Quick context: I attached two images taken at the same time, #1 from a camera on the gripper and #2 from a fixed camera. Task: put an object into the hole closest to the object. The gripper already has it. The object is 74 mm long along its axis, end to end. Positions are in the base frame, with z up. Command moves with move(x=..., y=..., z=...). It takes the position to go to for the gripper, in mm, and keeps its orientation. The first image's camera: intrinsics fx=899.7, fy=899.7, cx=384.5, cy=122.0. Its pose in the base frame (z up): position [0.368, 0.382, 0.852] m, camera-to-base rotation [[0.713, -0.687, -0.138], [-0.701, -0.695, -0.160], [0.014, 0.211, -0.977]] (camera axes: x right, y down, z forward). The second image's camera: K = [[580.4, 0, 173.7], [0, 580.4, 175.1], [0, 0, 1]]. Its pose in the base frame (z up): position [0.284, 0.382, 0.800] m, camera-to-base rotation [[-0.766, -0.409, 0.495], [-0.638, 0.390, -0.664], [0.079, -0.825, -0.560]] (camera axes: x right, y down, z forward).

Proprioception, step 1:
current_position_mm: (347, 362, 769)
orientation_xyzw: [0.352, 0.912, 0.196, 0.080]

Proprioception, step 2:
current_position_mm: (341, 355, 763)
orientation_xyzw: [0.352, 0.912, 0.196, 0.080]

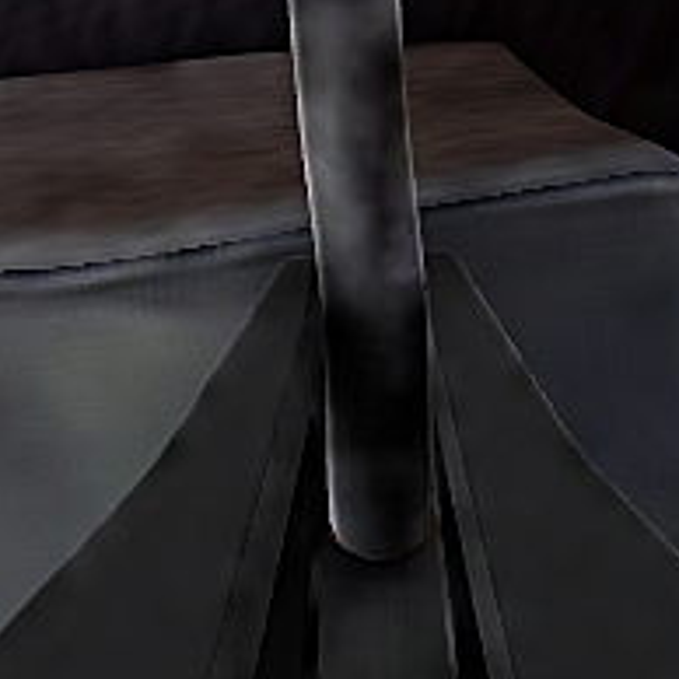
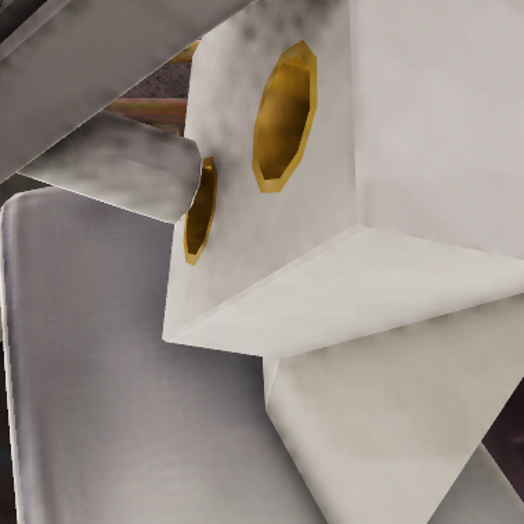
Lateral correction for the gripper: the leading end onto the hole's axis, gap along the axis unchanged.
move(x=341, y=356, z=760)
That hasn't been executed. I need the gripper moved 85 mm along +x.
move(x=426, y=355, z=763)
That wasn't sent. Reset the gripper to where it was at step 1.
move(x=347, y=362, z=769)
